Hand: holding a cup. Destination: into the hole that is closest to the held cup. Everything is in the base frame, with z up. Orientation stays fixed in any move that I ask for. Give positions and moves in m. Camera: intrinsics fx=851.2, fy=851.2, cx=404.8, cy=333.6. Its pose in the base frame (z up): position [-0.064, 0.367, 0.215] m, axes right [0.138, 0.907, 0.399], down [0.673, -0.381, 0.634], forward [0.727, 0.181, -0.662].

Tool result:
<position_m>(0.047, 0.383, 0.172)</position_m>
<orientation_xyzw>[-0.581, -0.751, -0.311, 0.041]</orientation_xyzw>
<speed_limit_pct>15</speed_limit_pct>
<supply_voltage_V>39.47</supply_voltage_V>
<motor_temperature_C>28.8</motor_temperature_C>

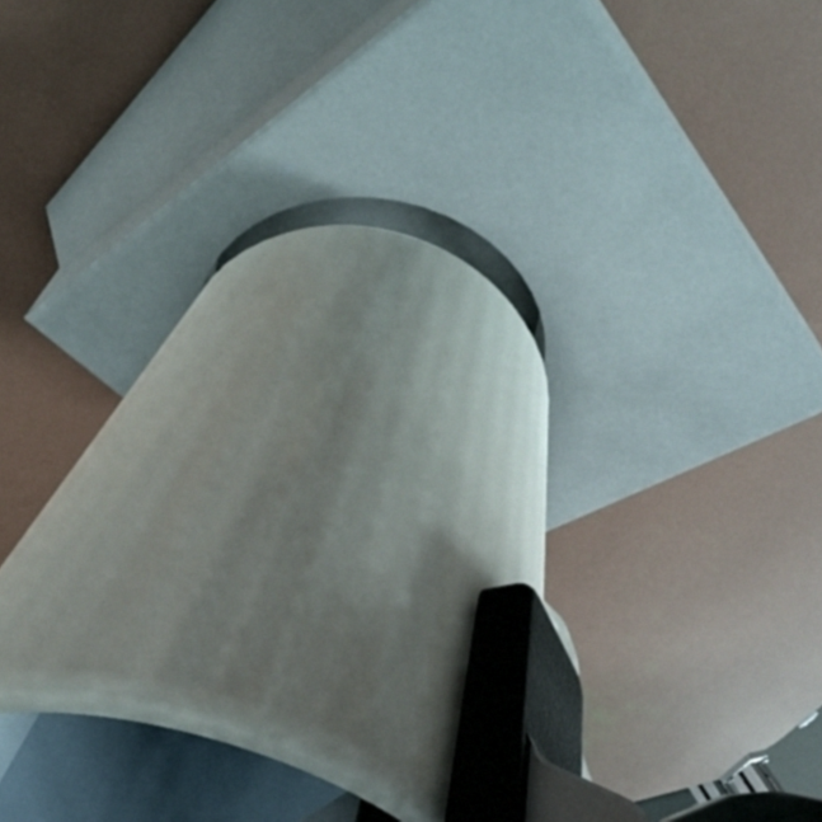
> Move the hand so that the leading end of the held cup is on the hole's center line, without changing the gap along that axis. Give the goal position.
(0.048, 0.382, 0.172)
